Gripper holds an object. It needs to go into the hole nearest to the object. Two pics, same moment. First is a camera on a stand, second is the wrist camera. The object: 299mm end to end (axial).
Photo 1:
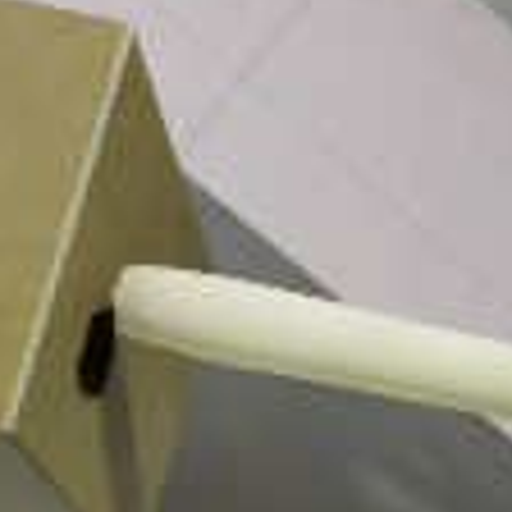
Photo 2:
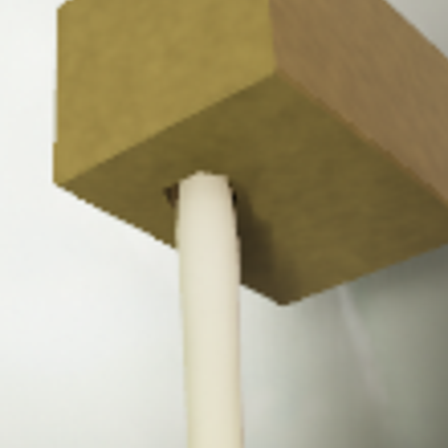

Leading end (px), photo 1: (112, 295)
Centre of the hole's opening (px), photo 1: (97, 357)
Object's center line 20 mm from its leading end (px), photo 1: (365, 350)
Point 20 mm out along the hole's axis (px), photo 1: (344, 412)
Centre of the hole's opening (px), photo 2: (200, 195)
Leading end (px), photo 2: (204, 177)
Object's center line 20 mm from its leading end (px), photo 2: (211, 335)
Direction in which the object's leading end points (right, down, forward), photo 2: [-0.02, -0.93, 0.38]
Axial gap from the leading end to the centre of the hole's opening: 1 mm
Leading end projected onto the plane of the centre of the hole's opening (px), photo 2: (204, 169)
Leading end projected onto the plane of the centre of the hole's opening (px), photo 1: (99, 292)
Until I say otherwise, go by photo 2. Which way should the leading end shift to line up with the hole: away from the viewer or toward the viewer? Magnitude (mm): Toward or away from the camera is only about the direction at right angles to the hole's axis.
Away, 6 mm
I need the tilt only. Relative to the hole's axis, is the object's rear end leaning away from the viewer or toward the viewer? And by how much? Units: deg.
Toward, 0.6°
